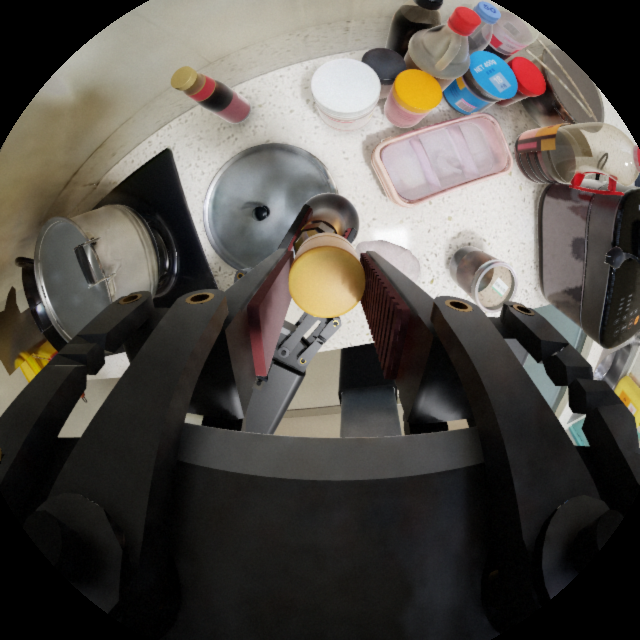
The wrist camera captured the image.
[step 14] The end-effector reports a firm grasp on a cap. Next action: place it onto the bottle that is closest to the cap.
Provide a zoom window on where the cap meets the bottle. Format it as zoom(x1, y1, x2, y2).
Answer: zoom(280, 200, 400, 320)
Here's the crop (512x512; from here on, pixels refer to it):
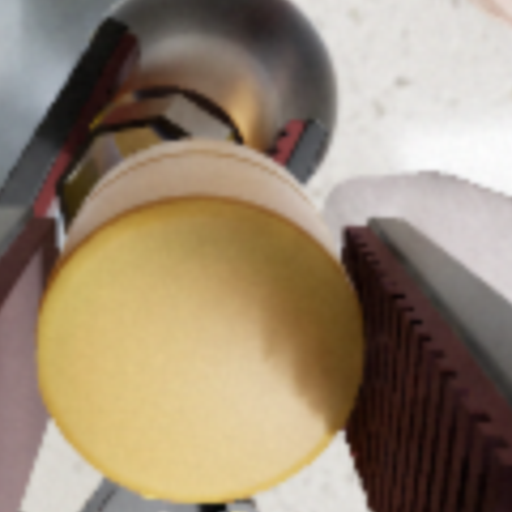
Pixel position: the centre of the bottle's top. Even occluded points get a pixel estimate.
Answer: (143, 203)
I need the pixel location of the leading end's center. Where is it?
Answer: (198, 264)
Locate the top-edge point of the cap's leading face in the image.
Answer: (199, 136)
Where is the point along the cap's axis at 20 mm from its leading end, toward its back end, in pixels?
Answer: (199, 319)
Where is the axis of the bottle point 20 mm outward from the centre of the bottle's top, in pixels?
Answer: (125, 232)
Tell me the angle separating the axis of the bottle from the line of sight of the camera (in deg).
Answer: 14°
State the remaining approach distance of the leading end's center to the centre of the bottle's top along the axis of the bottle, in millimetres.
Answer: Hard to tell when looking along the axis: about 27 to 45 mm. A look from the side would help.
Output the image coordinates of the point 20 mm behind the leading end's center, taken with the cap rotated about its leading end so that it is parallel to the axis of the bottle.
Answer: (185, 311)
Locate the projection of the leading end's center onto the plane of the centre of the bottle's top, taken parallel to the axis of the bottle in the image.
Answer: (213, 214)
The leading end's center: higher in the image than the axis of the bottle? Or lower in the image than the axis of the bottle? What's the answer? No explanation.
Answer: Lower
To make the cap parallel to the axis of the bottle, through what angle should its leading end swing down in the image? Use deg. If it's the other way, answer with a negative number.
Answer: 3
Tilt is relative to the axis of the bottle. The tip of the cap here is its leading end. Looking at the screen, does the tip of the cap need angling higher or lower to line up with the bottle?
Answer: Lower
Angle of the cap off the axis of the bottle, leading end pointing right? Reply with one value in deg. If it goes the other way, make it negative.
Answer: -4
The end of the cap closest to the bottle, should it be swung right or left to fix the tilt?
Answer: It should be swung right.
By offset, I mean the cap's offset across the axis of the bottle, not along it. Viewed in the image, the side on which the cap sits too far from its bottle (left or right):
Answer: Right
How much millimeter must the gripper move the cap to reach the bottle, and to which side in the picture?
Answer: 10.7 mm to the left
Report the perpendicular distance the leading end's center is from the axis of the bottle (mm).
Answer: 10.8 mm
